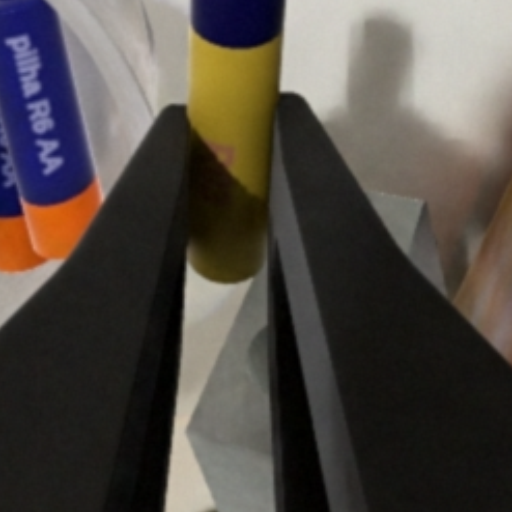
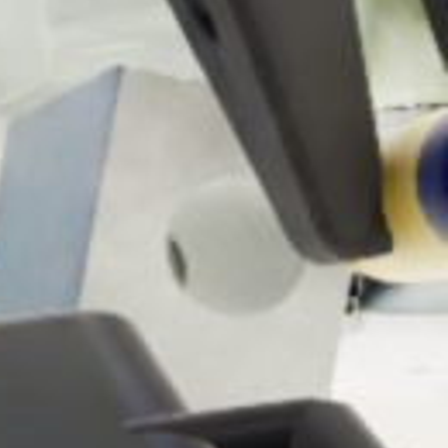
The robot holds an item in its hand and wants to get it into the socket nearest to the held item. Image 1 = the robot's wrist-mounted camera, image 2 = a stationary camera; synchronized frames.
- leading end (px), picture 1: [226, 251]
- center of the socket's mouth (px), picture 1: [287, 356]
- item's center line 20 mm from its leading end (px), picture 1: [232, 122]
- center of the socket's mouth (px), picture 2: [236, 246]
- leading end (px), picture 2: [397, 209]
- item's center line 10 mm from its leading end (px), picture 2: [427, 201]
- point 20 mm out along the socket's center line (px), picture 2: [352, 219]
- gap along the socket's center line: 20 mm
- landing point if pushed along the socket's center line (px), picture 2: [276, 237]
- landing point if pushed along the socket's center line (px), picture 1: [263, 360]
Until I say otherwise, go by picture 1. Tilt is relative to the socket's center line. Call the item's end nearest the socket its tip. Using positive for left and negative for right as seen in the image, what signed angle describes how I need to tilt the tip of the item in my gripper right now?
-15°
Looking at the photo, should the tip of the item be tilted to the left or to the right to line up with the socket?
To the right.
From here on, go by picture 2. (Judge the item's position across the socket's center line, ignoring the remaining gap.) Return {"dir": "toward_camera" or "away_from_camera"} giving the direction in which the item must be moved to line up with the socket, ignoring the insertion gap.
{"dir": "toward_camera"}
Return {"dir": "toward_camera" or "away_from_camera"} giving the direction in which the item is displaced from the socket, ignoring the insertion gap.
{"dir": "away_from_camera"}
